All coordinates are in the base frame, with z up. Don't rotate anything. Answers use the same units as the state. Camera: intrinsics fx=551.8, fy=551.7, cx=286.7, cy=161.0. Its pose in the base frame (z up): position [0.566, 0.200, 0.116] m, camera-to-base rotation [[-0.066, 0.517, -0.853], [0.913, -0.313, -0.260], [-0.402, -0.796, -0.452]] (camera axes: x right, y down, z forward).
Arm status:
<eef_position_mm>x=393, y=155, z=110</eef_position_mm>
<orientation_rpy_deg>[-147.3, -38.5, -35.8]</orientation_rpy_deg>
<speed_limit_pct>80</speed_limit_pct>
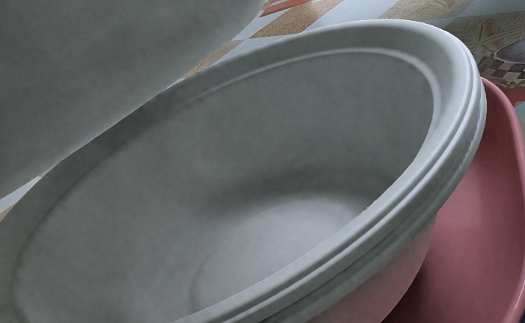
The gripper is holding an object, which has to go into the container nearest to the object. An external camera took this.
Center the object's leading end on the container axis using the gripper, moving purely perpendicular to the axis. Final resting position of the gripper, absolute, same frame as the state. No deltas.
x=385, y=165, z=110

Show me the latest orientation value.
[-147.3, -38.5, -35.8]

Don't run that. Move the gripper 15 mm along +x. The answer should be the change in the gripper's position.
x=15, y=0, z=0
